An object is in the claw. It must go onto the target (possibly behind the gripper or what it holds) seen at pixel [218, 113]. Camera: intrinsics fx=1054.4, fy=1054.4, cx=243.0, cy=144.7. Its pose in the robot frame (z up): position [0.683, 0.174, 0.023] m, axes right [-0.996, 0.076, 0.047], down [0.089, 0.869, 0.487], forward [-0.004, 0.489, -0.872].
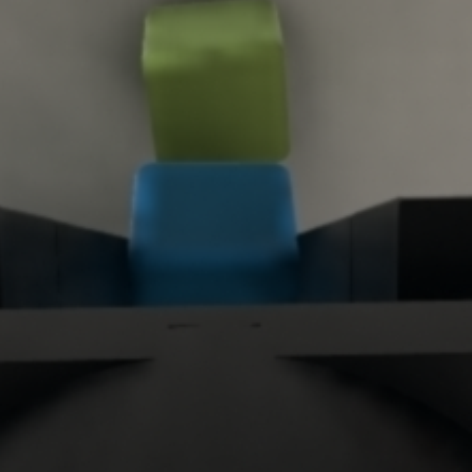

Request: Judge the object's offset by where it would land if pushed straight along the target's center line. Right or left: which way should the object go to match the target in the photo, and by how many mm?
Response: Right, 2 mm

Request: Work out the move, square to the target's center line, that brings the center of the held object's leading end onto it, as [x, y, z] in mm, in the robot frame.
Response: [-2.5, -9.5, 0.0]

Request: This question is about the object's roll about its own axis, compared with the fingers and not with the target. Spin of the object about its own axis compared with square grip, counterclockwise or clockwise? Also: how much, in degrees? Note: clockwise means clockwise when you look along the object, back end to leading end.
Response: Clockwise, 2 degrees

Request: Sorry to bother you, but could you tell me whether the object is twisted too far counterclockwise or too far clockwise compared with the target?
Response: Clockwise

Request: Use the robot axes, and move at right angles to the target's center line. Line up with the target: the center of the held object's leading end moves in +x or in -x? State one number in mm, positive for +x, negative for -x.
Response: -2

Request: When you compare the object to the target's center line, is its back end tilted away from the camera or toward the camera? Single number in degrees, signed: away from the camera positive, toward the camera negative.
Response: 5

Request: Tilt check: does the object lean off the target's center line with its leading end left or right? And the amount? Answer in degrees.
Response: Right, 1 degree

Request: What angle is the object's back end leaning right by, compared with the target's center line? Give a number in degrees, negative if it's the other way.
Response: -1

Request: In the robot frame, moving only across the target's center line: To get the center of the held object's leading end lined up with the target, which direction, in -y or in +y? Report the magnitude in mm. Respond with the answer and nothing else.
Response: -y, 9 mm

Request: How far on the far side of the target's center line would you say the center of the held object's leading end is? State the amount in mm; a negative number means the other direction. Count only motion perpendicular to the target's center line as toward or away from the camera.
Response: 10

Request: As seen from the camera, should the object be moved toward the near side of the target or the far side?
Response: near

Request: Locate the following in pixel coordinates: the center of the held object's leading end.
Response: [212, 216]

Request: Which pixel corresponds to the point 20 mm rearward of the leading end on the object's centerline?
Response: [213, 292]

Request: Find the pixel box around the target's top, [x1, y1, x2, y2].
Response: [143, 47, 289, 176]

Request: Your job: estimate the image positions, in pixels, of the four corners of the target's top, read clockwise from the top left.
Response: [143, 59], [281, 47], [289, 164], [159, 176]

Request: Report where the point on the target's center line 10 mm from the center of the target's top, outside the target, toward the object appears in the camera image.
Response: [220, 139]

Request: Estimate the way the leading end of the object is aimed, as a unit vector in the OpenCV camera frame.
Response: [-0.03, -0.56, 0.83]

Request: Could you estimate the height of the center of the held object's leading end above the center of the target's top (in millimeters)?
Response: 21 mm

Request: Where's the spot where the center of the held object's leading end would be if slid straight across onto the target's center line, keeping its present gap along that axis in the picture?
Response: [222, 169]
